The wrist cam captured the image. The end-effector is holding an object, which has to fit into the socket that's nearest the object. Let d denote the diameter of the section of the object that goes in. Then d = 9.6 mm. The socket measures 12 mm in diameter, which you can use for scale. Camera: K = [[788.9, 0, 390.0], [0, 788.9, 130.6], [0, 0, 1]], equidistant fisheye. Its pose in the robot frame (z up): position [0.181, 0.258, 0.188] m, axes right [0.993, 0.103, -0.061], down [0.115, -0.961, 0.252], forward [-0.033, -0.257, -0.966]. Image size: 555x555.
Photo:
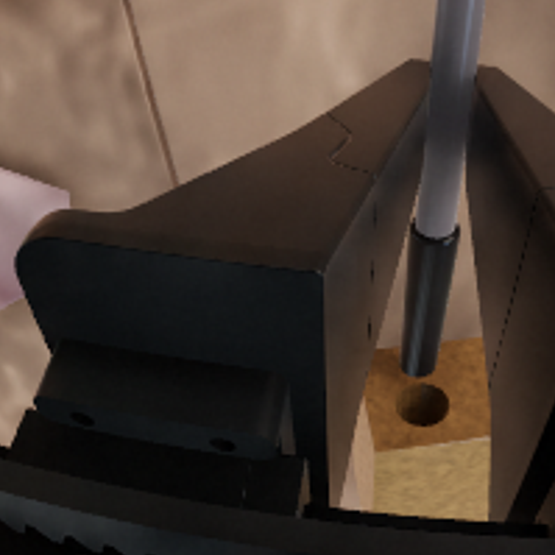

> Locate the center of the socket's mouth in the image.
(422, 404)
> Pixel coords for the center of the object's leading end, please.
(417, 367)
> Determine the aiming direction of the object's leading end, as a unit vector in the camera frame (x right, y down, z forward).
[-0.05, 0.81, 0.58]
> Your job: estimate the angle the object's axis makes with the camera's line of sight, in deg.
37 degrees
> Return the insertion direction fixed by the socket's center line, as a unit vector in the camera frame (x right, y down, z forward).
[-0.04, 0.83, 0.56]
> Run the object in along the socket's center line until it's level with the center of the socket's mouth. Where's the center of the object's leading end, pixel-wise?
(416, 379)
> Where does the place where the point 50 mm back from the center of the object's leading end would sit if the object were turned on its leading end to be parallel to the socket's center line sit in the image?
(434, 192)
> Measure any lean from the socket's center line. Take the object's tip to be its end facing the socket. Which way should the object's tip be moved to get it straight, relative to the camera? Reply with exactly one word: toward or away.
toward
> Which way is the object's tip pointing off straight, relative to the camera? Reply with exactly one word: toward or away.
away
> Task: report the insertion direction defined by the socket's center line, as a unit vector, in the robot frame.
[0.04, -0.94, -0.33]
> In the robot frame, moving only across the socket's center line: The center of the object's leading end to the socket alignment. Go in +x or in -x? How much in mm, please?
+x, 2 mm
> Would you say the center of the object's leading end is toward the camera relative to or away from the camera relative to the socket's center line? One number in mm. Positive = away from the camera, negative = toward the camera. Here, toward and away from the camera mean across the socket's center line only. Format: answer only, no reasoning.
7
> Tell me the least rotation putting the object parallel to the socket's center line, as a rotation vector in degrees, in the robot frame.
[-2, 0, 1]
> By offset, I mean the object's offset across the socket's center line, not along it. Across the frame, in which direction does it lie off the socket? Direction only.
left
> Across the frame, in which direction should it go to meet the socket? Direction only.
right
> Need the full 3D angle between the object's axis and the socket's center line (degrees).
2 degrees
